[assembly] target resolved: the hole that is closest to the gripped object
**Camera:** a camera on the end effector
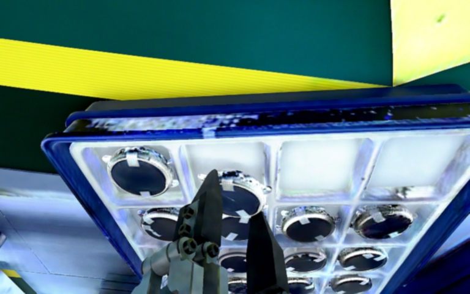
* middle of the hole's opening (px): [226, 175]
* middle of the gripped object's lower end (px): [235, 187]
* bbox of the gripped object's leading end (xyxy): [206, 167, 264, 204]
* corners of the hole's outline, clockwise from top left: [175, 144], [269, 141], [267, 201], [192, 201]
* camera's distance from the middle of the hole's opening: 17.8 cm
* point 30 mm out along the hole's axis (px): [222, 212]
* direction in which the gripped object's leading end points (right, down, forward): [0.19, -0.69, 0.69]
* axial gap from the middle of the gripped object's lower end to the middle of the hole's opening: 3.0 mm
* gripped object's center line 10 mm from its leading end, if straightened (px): [234, 198]
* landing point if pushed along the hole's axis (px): [235, 183]
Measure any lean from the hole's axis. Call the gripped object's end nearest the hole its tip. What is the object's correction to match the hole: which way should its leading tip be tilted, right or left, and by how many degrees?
Left, 8 degrees
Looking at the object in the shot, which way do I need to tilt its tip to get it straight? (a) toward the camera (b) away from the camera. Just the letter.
b
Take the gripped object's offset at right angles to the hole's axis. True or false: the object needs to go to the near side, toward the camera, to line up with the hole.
True
